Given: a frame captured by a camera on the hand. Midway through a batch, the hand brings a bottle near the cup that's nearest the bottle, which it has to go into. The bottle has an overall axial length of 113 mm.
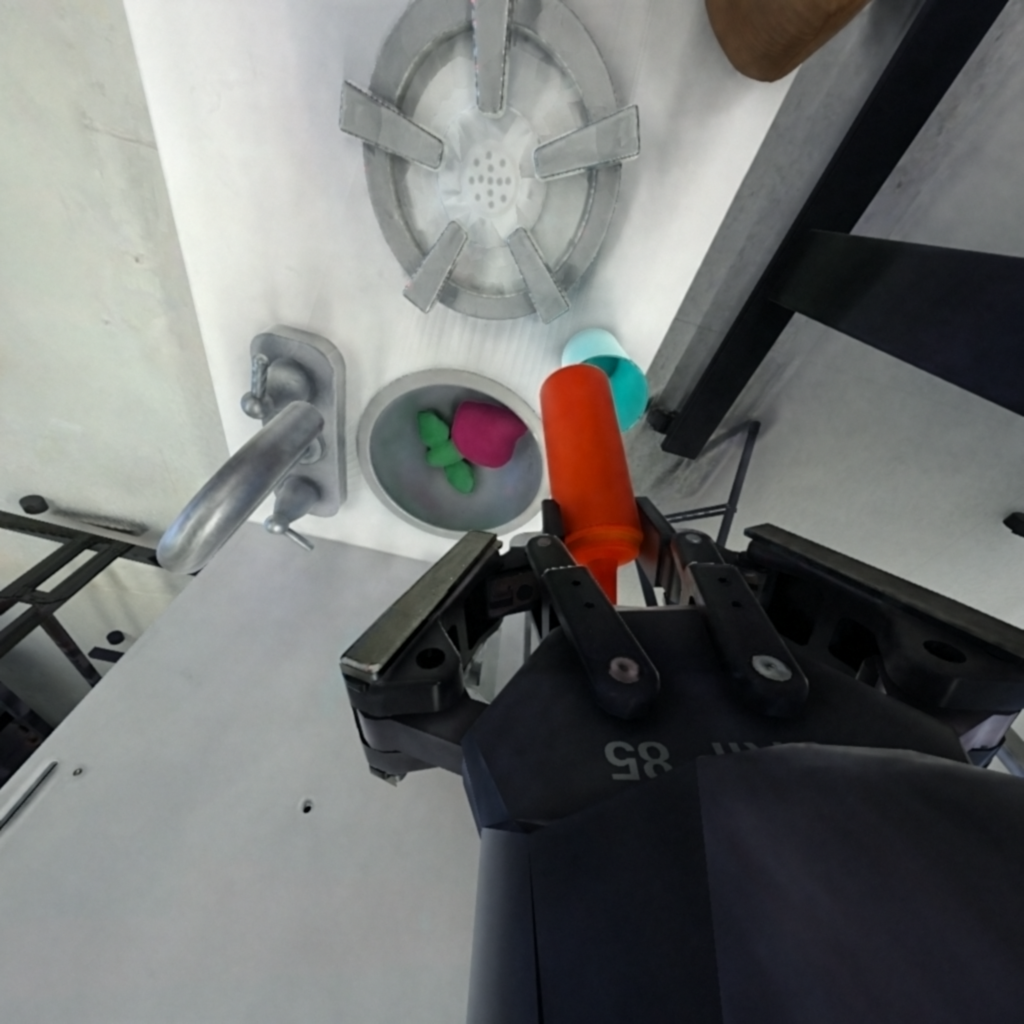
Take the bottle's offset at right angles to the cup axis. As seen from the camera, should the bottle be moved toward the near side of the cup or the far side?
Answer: far
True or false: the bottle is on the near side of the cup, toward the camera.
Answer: True
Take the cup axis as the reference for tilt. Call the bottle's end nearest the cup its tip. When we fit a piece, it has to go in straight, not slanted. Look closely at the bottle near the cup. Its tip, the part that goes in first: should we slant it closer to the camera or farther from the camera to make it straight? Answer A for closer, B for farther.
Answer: B
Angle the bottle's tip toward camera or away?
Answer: away
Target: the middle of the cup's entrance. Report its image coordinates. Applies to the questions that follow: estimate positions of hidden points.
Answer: (602, 400)
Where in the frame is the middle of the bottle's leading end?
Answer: (574, 390)
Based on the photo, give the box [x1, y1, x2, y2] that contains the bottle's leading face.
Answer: [539, 362, 609, 415]
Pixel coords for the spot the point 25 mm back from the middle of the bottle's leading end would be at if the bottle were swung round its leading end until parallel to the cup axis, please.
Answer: (577, 412)
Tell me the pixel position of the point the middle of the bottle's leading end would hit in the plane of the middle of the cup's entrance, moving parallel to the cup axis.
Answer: (573, 383)
